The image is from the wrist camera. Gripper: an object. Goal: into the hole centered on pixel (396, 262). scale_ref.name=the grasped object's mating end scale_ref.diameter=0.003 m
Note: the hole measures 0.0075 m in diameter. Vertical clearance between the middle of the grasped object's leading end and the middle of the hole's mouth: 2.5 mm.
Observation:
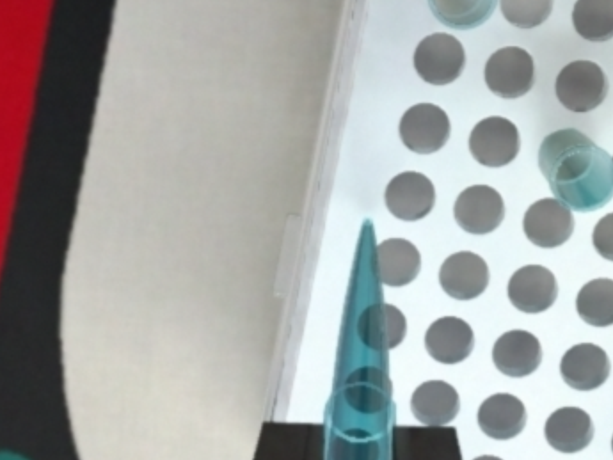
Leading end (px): (367, 221)
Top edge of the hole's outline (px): (396, 237)
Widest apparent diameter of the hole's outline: 50 px
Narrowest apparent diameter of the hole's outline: 48 px
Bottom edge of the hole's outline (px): (395, 286)
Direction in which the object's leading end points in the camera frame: [0.09, -0.44, 0.90]
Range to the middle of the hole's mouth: 21.6 cm
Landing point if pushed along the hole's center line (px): (367, 217)
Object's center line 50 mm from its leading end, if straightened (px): (368, 318)
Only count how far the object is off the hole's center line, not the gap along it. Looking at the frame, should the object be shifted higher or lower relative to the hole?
Lower
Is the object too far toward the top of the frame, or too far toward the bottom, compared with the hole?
Too far toward the top
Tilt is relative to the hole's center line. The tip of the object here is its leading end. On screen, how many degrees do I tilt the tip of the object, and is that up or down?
12.5°, down
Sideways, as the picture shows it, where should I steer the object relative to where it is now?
Further right
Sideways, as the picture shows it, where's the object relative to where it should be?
Too far left
